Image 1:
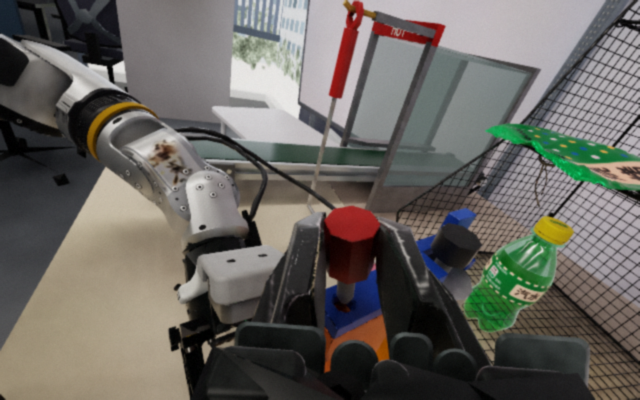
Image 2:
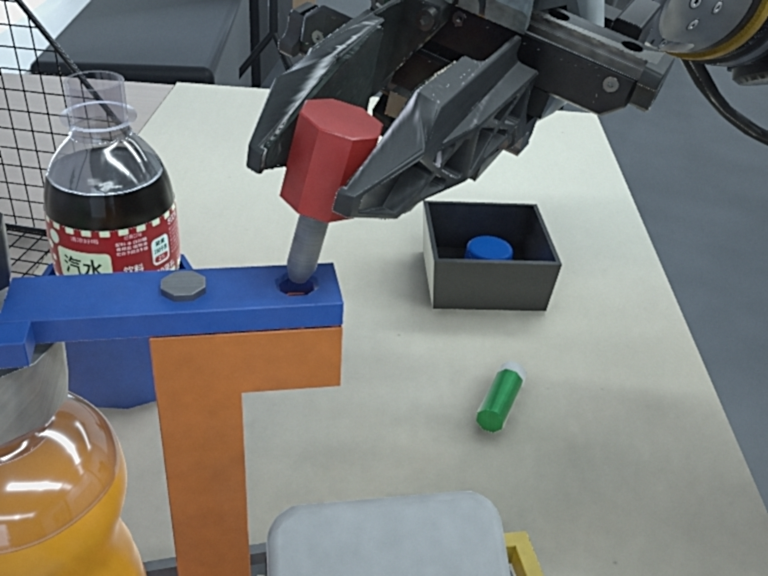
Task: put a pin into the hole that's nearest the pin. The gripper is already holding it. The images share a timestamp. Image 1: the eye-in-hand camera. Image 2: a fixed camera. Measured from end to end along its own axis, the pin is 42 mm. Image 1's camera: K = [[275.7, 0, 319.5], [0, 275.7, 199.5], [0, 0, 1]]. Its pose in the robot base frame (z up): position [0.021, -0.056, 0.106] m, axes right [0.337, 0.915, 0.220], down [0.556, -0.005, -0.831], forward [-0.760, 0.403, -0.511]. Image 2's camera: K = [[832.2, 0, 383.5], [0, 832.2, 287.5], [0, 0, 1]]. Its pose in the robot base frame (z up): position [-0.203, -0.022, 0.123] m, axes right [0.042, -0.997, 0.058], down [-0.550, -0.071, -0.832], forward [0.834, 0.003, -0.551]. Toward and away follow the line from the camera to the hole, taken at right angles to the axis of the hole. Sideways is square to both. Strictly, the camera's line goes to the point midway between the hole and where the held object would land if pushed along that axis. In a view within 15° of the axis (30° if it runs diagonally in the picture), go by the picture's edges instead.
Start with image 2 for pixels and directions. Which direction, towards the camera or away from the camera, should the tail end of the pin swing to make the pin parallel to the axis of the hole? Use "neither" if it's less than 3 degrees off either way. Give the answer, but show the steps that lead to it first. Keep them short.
If it were straight, the pin would be seen about 57° from end-on
It's seen about 56° from end-on
Its tail end leans 57 - 56 = 1° towards the camera, so its lower end points away from the camera
Answer: neither
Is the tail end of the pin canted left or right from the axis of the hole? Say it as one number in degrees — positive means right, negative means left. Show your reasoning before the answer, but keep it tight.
Lower end at [297, 278]
30 mm back along its center line: [328, 167]
If it were straight, that would be at [297, 162]
The difference has a component of 30.8 px right
At about 4.66 px/mm, that's 30.8 / 4.66 = 6.6 mm
Its tail end leans asin(6.6 / 30) = 13° that way, so its lower end points left
Answer: 13
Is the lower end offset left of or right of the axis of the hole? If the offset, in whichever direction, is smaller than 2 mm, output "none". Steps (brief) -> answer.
Lower end at [297, 278], hole at [296, 283]
Gap along the axis ≈ 1.4 mm
Pushed straight in, it lands at [297, 283]
Its miss has a component of 0.6 px right
Scale that way ≈ 4.26 px/mm
Offset = 0.6 / 4.26 = 0.1 mm
Answer: none
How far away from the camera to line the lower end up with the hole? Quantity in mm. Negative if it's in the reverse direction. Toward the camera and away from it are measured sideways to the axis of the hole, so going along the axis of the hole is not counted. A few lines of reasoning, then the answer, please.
Image 2: lower end at [297, 278], hole at [296, 283]
Image 1: lower end at [344, 299], hole at [344, 302]
Let g be the gap along the axis, d the offset away from image 2's camera, and s the offset to the right in image 2
s ≈ 0.1 mm
In image 2 it looks 1.1 mm out along the axis: 0.84 g + 0.55 d = 1.1
In image 1 it looks 0.9 mm out along the axis: 0.66 g - 0.48 d - 0.57 s = 0.9
Solving: g = 1.4 mm, d = -0.1 mm
Answer: 0.1
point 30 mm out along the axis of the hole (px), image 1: [366, 248]
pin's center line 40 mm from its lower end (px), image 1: [351, 226]
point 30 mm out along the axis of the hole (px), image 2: [296, 167]
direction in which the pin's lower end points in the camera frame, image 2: [-0.28, 0.79, 0.54]
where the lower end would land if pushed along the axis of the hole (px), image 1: [343, 301]
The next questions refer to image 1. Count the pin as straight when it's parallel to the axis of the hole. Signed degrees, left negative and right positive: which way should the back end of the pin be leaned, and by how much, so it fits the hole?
+10°
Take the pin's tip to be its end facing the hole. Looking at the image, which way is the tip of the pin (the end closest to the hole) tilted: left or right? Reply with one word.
right
